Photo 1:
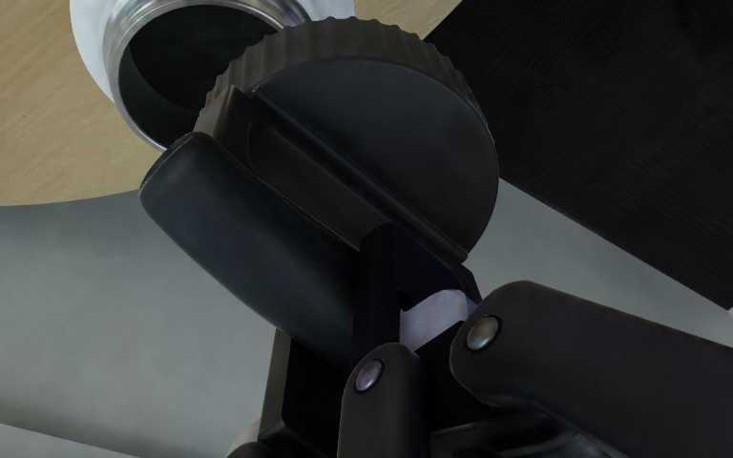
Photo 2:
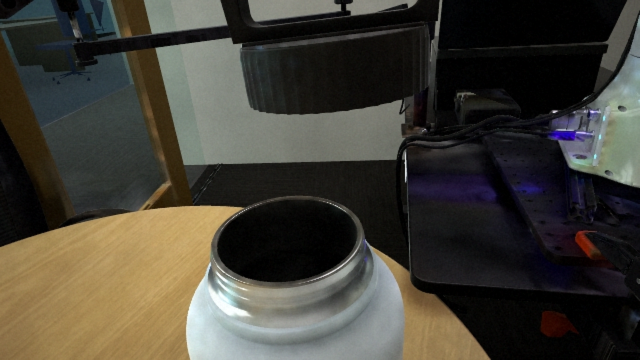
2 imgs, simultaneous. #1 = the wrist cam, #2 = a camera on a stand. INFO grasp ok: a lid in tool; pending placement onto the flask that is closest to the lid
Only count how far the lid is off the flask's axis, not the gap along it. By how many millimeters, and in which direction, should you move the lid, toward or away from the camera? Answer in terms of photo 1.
11.8 mm away from the camera

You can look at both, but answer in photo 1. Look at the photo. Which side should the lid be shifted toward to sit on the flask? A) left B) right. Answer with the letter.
A

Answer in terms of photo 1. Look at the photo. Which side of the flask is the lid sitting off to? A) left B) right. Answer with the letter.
B

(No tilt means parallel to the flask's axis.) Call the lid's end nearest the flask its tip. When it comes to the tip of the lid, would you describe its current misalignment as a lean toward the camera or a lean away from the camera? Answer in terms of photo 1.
Away
